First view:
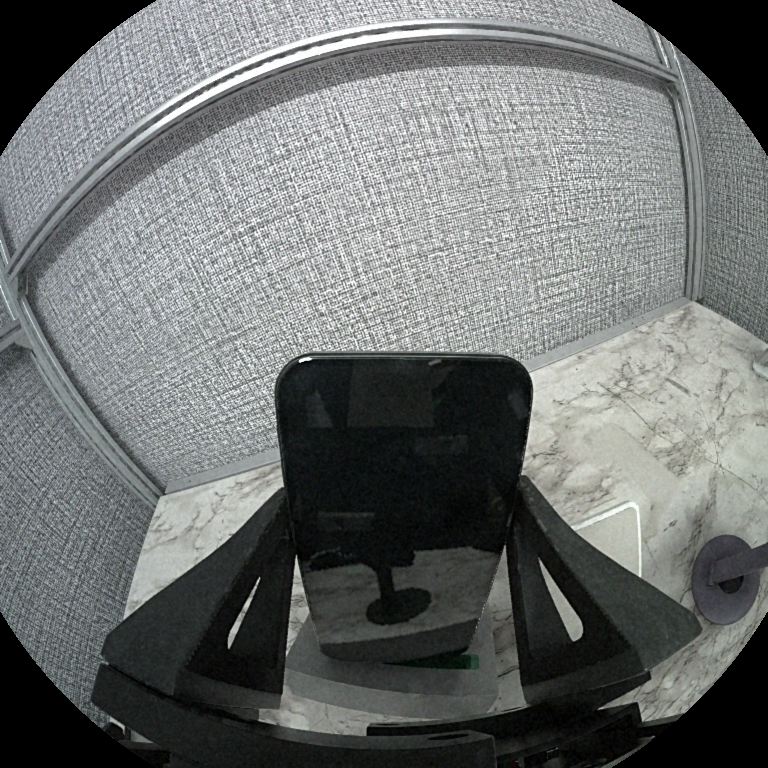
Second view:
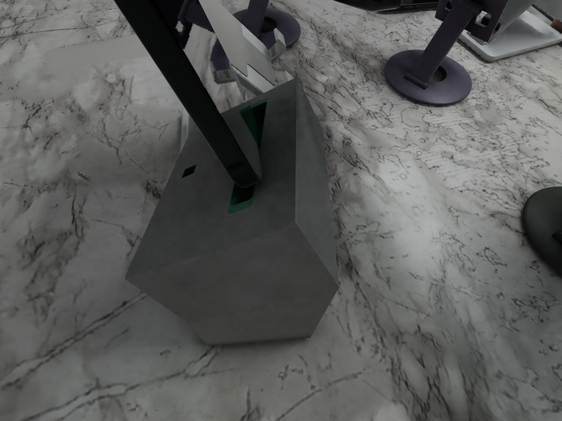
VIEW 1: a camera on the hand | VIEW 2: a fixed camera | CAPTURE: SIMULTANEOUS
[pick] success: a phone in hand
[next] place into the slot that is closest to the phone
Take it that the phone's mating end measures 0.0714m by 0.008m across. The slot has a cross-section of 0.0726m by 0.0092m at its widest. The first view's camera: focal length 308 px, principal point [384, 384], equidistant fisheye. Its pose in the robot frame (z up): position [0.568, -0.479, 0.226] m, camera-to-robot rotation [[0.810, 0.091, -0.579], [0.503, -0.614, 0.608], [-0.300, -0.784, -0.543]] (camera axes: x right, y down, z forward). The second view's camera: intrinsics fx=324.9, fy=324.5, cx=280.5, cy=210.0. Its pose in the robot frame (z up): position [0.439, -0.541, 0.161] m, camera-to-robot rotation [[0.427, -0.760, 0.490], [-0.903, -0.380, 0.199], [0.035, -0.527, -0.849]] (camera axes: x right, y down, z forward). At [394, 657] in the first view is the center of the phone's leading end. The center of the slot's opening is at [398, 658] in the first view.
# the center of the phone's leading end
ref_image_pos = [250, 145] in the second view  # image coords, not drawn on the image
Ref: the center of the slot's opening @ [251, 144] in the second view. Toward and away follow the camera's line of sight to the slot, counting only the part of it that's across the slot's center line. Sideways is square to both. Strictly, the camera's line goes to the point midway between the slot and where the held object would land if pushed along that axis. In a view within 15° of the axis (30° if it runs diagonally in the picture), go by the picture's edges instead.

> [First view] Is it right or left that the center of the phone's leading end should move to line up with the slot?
Right

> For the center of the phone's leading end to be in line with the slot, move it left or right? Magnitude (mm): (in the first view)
Right, 2 mm

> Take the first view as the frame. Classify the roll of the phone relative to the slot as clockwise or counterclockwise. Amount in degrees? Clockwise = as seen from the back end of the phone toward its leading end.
Counterclockwise, 10°

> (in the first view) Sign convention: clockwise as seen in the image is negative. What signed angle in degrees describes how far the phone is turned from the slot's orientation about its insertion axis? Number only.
10

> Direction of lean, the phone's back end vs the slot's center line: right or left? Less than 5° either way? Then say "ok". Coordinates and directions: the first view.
ok

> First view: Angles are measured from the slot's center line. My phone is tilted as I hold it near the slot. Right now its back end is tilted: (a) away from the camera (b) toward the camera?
b
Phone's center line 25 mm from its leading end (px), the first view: [396, 634]
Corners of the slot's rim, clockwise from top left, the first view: [330, 640], [470, 655], [471, 668], [325, 652]
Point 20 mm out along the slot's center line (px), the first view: [400, 638]
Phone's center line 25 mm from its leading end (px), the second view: [220, 92]
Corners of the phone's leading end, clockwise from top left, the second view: [240, 119], [254, 112], [264, 183], [244, 191]
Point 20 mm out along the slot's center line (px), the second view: [225, 104]
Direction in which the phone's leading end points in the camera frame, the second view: [0.39, 0.67, 0.63]
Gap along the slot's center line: 1 mm
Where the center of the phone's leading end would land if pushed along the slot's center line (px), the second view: [251, 147]
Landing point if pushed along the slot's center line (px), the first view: [394, 657]

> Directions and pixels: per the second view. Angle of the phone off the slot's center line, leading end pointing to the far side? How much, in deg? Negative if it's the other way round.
1

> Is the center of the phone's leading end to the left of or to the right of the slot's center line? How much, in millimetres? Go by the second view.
Left, 1 mm
